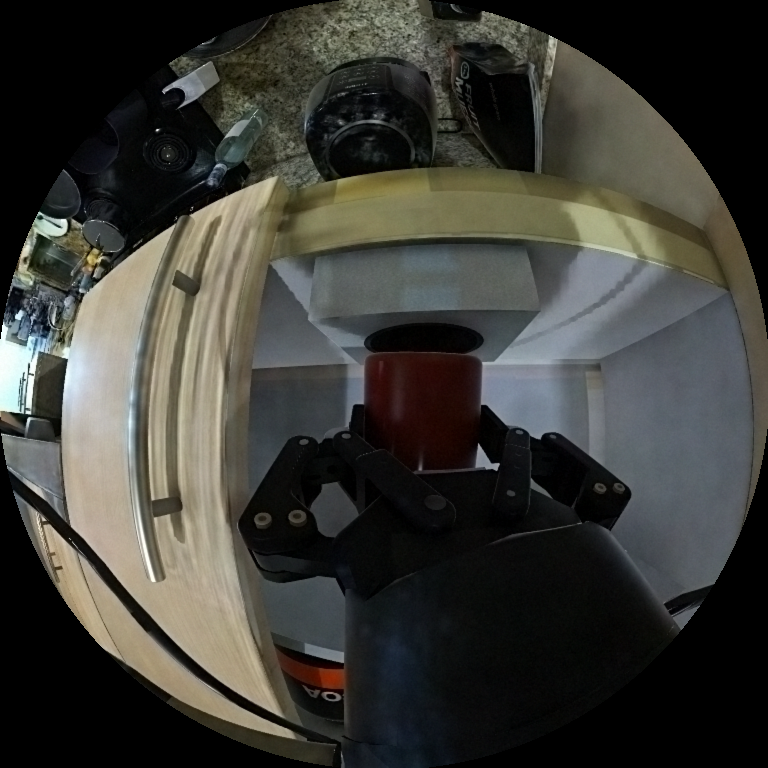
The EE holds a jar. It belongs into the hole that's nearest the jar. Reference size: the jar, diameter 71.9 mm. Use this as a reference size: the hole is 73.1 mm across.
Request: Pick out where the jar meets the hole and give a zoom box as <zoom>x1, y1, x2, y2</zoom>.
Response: <zoom>350, 250, 600, 500</zoom>
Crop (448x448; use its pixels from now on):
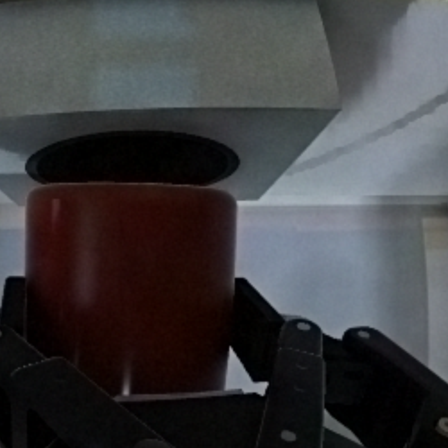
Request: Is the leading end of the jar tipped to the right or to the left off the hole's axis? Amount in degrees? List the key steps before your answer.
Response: Leading end at (131, 188)
50 mm back along its center line: (127, 332)
If it were straight, that would be at (133, 337)
The difference has a component of 7.0 px to the left
At about 2.95 px/mm, that's 7.0 / 2.95 = 2.4 mm
Its rear end leans asin(2.4 / 50) = 3° that way, so its leading end points to the right
Answer: 3° right
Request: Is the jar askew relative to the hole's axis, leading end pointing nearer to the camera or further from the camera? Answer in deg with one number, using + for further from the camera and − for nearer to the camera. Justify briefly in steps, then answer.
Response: If it were straight, the jar would be seen about 75° from end-on
It's seen about 87° from end-on
Its rear end leans 87 - 75 = 12° further from the camera, so its leading end points nearer to the camera
Answer: -12
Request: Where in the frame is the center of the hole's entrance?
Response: (132, 170)
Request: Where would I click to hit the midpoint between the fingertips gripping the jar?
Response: (124, 293)
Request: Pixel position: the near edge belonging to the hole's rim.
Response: (131, 135)
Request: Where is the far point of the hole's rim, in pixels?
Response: (133, 194)
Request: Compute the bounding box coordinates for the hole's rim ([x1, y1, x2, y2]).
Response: [36, 135, 227, 194]
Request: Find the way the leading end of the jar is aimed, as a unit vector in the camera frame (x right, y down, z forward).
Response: [0.02, -1.00, -0.06]
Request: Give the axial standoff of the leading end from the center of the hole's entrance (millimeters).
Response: 11.7
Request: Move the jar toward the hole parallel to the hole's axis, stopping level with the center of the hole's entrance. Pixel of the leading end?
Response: (130, 155)
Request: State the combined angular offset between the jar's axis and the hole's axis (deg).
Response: 13
